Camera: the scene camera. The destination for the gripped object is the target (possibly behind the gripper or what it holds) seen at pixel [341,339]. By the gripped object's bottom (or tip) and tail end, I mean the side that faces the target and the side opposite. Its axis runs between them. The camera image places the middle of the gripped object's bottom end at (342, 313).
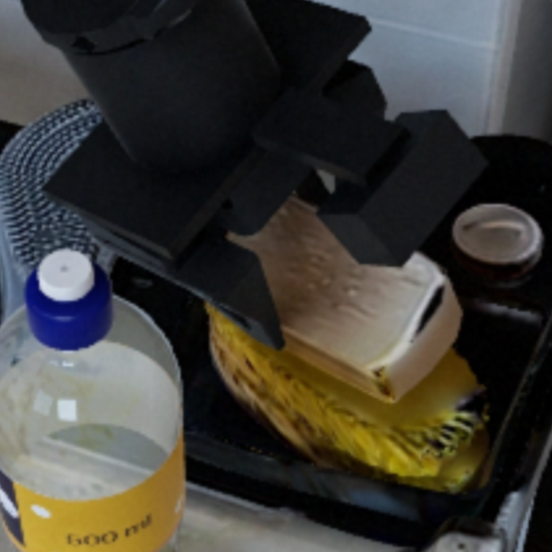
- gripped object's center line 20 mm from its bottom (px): (329, 283)
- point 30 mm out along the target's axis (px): (344, 287)
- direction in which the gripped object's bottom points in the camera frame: [0.32, 0.47, 0.82]
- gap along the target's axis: 16.8 mm
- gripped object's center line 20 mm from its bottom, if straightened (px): (344, 277)
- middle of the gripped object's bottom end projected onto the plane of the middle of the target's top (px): (341, 341)
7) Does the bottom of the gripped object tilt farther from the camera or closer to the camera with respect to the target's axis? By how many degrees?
6 degrees farther
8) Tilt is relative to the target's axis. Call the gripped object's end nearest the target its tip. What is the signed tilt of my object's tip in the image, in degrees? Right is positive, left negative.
15°
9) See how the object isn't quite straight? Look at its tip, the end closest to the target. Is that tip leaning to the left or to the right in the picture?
Right
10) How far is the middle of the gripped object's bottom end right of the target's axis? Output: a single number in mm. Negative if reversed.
0.1
